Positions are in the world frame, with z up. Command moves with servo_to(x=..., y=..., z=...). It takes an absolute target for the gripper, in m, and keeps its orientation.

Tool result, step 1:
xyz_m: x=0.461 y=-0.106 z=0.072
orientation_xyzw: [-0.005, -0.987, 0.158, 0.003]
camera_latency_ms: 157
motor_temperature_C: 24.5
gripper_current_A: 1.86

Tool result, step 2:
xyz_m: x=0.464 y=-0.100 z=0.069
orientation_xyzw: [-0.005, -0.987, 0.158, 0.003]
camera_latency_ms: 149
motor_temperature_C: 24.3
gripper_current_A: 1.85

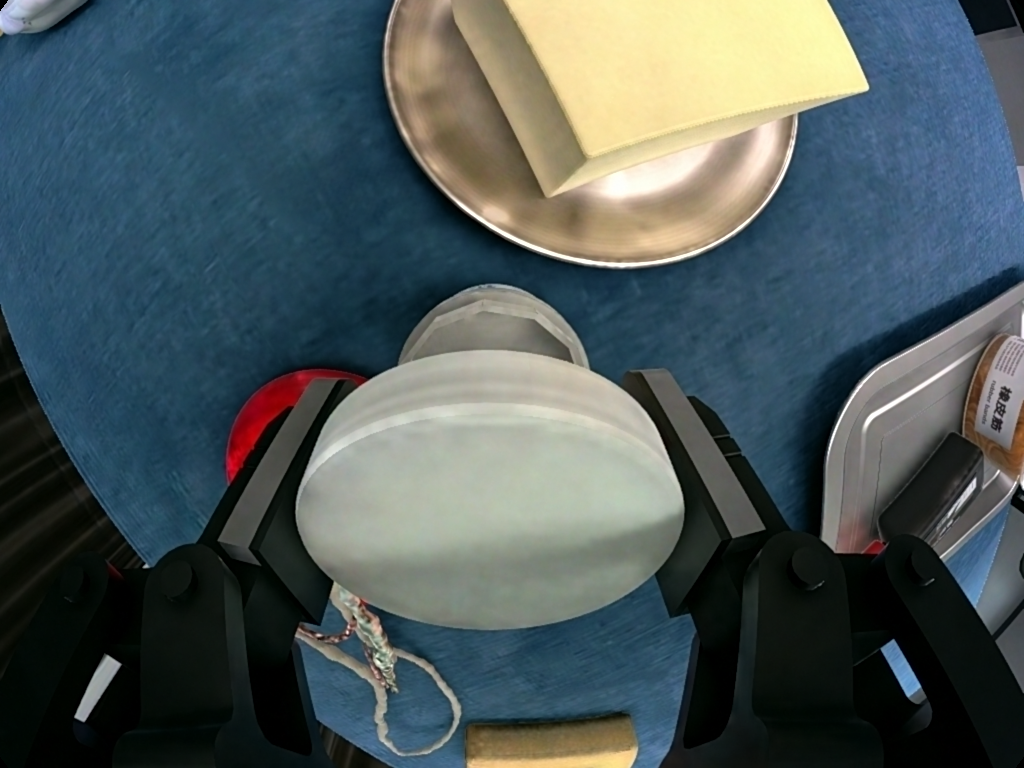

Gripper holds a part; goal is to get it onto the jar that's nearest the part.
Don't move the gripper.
servo_to(x=0.464, y=-0.100, z=0.069)
